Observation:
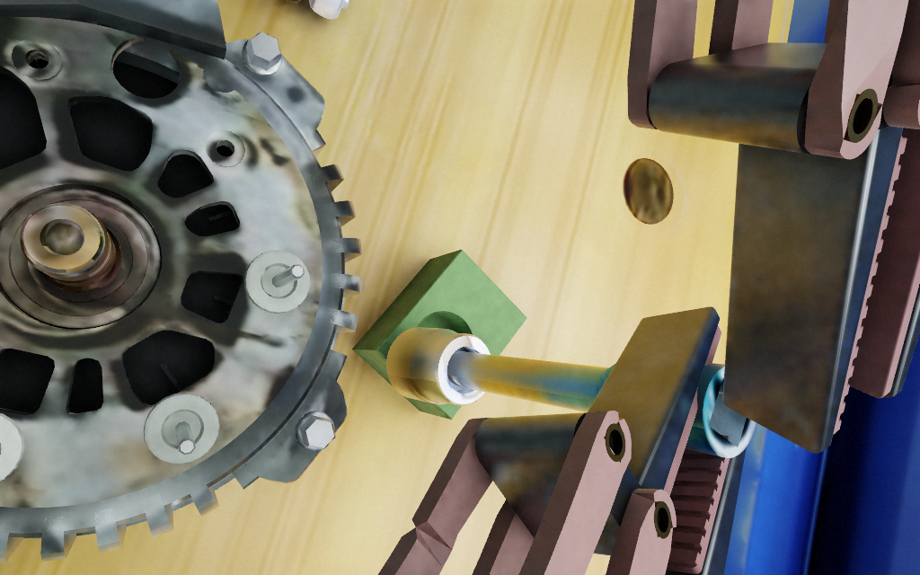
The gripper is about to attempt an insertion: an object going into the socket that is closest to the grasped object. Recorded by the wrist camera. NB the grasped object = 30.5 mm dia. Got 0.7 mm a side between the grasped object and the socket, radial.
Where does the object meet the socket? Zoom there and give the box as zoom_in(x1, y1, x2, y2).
zoom_in(240, 110, 620, 490)
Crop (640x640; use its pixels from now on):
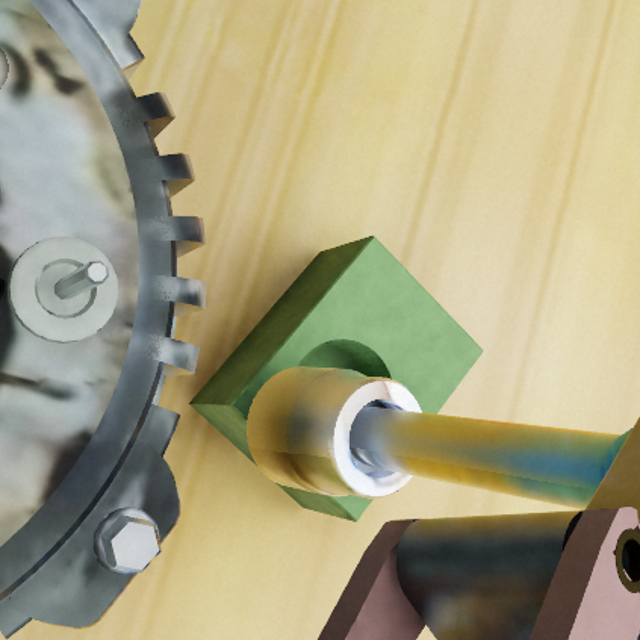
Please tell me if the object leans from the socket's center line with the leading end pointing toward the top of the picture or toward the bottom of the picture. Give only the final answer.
up
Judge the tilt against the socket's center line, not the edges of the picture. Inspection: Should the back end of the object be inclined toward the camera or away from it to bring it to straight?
The back end should be inclined 10° toward the camera.
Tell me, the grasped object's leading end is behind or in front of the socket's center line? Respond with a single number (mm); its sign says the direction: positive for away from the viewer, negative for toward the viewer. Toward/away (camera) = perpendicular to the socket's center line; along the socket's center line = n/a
-18.1
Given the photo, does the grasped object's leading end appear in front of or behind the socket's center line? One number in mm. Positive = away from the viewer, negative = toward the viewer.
-18.1
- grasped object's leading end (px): (297, 426)
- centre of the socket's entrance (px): (343, 396)
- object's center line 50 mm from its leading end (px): (419, 443)
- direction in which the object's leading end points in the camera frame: [-0.59, 0.03, 0.81]
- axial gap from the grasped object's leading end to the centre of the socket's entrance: 12.1 mm
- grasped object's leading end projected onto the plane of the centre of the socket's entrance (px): (280, 424)
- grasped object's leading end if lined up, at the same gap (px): (362, 397)
